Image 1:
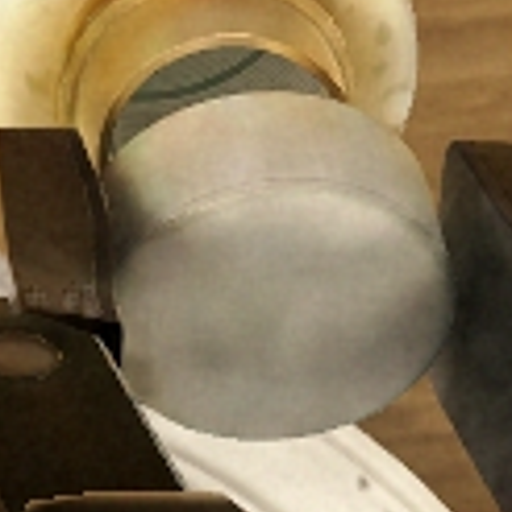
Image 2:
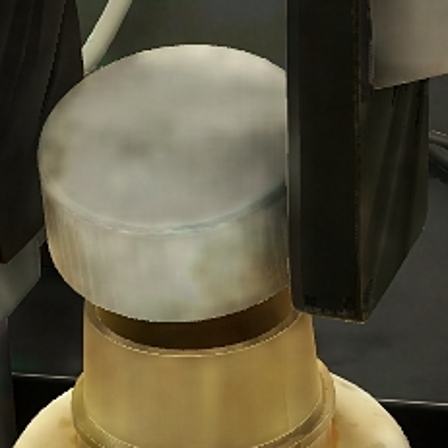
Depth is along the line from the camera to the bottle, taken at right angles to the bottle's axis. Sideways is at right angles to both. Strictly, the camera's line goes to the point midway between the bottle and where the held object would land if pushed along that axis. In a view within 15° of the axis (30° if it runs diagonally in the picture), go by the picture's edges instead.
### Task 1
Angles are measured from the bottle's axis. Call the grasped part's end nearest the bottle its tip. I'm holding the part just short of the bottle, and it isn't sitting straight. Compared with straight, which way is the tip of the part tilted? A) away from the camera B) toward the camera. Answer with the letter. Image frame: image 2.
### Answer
A

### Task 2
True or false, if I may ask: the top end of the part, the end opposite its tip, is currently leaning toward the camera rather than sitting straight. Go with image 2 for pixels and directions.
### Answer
True

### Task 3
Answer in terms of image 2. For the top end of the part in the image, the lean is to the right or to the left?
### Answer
left

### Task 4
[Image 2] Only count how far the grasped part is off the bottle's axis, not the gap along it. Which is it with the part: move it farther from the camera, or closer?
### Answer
Move it farther from the camera, 2 mm.

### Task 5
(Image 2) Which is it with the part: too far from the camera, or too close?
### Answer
Too close to the camera, 2 mm.

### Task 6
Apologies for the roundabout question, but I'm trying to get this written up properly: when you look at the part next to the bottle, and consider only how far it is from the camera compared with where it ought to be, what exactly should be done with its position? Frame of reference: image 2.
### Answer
Move it farther from the camera
